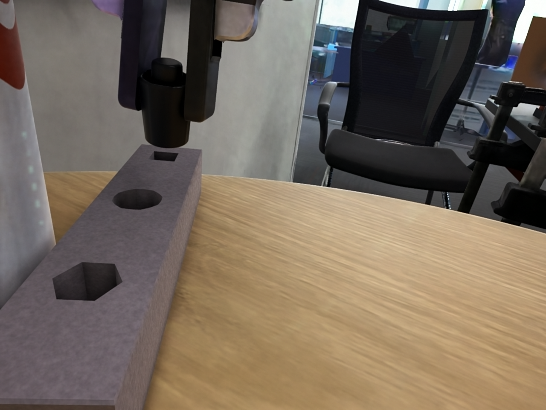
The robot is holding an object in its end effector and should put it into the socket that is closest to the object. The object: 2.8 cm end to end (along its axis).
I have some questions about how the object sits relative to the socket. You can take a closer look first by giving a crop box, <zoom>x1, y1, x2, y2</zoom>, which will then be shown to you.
<zoom>40, 10, 280, 250</zoom>
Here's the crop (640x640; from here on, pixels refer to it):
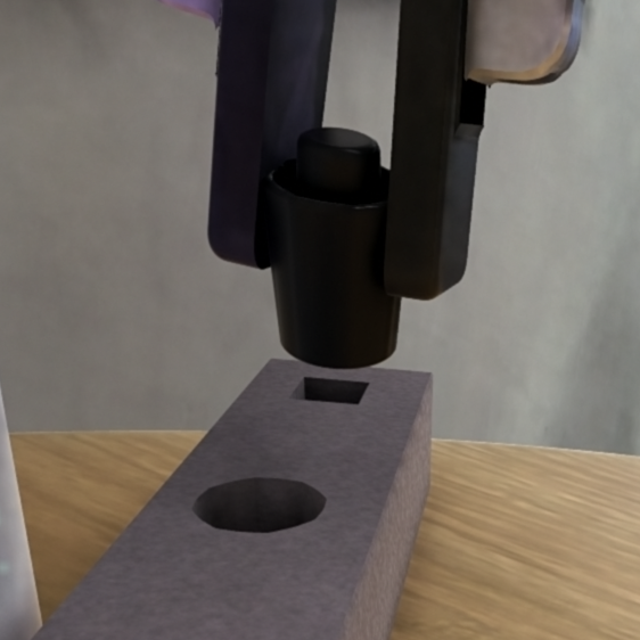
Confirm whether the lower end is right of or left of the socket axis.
Right
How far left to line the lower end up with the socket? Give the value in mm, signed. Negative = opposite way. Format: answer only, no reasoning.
11.4
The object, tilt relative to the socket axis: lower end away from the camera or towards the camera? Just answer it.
Away
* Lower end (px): (339, 343)
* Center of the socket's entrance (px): (260, 503)
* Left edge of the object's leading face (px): (279, 341)
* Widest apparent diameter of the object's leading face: 117 px
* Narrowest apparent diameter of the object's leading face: 53 px
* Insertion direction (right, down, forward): [-0.11, 0.89, 0.44]
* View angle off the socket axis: 63.9°
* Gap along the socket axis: 24.7 mm
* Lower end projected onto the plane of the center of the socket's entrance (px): (341, 502)
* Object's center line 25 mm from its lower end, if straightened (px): (336, 153)
